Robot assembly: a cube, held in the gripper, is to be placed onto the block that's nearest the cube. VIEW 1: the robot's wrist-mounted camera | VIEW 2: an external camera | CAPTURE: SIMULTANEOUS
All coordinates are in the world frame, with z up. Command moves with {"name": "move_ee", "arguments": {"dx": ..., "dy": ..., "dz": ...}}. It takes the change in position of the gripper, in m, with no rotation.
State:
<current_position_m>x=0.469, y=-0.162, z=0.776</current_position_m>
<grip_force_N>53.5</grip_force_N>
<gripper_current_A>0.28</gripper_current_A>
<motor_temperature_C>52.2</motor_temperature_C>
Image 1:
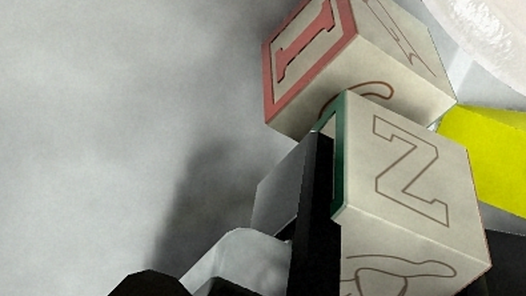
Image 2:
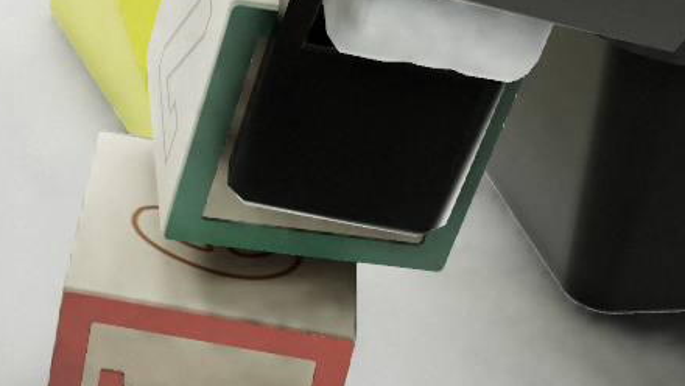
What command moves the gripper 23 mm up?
{"name": "move_ee", "arguments": {"dx": 0.000, "dy": 0.000, "dz": 0.023}}
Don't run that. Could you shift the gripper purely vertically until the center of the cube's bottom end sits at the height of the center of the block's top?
{"name": "move_ee", "arguments": {"dx": 0.000, "dy": 0.000, "dz": -0.006}}
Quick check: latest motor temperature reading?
52.2 C
